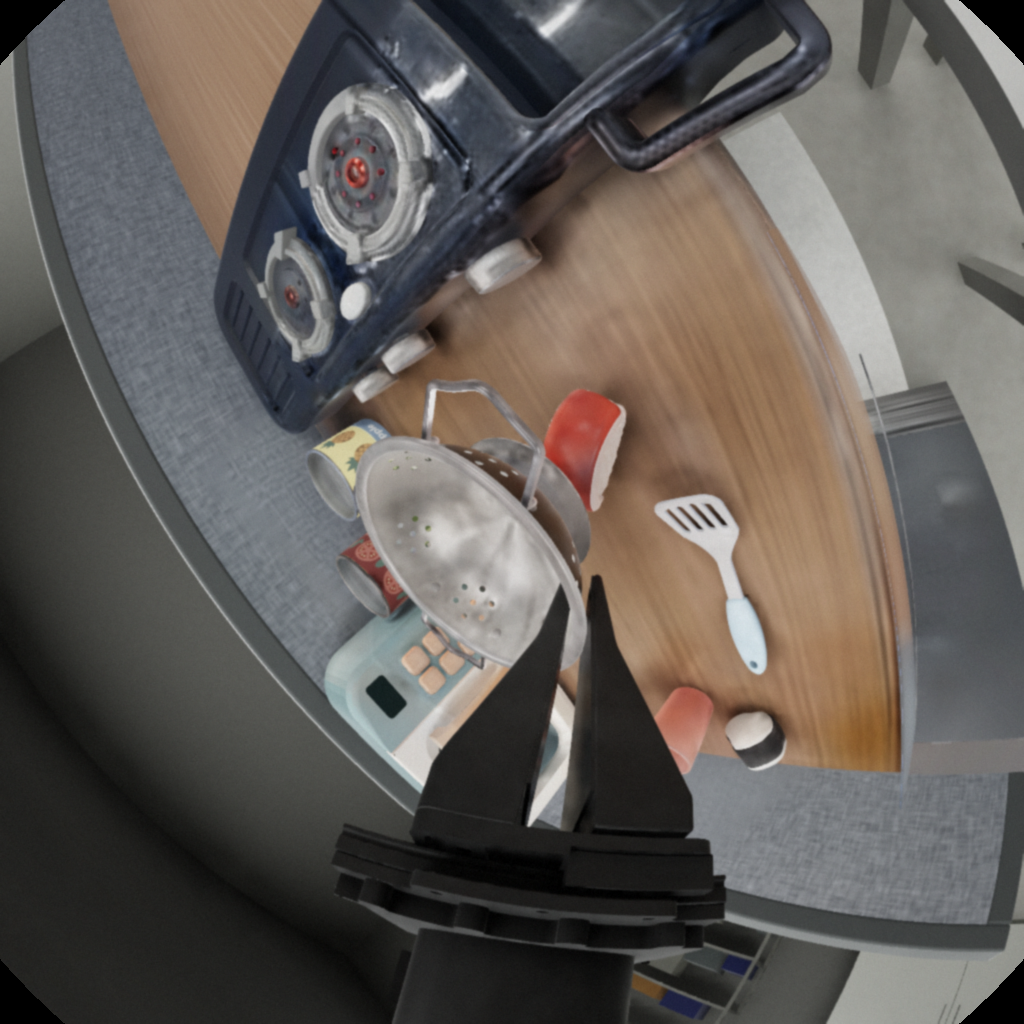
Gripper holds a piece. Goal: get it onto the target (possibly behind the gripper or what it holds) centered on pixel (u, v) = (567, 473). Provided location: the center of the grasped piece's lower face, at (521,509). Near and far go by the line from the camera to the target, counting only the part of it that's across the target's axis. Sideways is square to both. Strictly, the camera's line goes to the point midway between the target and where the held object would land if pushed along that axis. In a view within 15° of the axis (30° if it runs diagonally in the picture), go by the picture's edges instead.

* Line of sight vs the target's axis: 45.4°
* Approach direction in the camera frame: [0.59, -0.55, 0.59]
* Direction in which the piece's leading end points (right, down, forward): [0.59, -0.55, 0.59]
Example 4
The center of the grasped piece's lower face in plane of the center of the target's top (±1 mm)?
No
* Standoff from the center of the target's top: 35 mm
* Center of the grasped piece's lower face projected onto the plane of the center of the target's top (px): (569,464)
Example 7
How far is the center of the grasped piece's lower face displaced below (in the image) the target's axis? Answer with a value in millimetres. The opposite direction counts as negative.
-2
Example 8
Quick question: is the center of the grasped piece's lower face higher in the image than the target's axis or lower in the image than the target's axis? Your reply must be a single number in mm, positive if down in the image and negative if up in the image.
-2
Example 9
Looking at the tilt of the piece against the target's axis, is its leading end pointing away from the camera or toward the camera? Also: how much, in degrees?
0.0°
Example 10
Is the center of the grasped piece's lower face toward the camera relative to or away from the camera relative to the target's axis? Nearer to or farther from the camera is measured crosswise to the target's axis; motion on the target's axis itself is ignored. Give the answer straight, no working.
Toward
